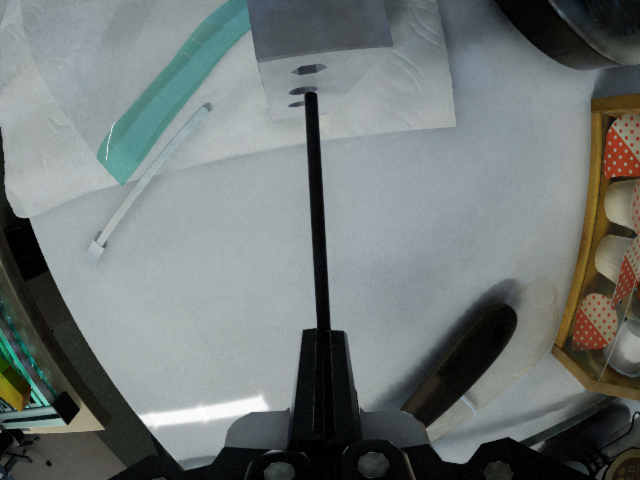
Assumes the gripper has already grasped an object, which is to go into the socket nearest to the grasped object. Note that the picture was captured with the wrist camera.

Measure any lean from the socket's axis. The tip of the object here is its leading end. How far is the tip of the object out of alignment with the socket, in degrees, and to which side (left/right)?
7 degrees, right
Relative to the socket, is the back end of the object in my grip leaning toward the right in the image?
No
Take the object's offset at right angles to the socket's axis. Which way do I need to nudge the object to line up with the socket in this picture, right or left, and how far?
Left, 1.7 mm
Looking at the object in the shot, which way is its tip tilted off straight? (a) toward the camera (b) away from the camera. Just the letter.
b
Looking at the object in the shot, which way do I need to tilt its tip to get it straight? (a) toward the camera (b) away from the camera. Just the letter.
a
